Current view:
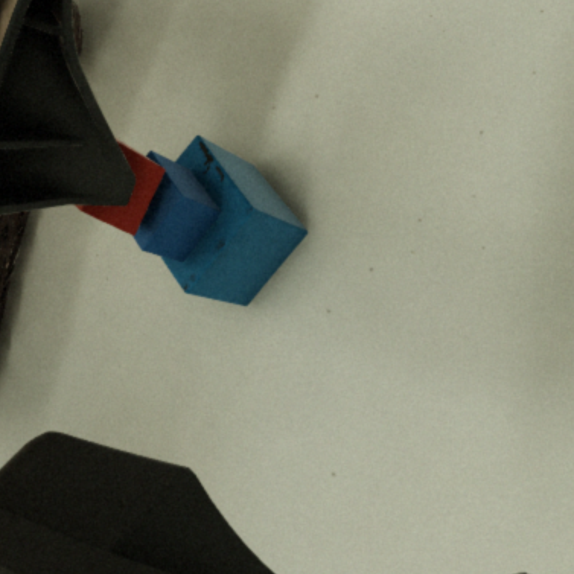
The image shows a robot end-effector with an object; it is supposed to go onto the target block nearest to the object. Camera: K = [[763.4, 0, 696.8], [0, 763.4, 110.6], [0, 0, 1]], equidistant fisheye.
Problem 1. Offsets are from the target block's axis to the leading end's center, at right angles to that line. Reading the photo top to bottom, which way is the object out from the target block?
Toward the top

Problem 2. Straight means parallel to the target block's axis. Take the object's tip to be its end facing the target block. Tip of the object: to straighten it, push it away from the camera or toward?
Away

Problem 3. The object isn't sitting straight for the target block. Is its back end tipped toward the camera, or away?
Away

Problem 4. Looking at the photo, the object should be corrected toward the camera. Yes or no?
Yes

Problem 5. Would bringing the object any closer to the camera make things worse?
No

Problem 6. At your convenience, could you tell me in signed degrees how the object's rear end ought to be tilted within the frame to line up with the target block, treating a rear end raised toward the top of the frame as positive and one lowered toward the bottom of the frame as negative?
-4°

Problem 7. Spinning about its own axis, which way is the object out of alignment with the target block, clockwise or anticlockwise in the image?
It's out anticlockwise.

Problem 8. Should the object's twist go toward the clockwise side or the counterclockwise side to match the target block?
clockwise
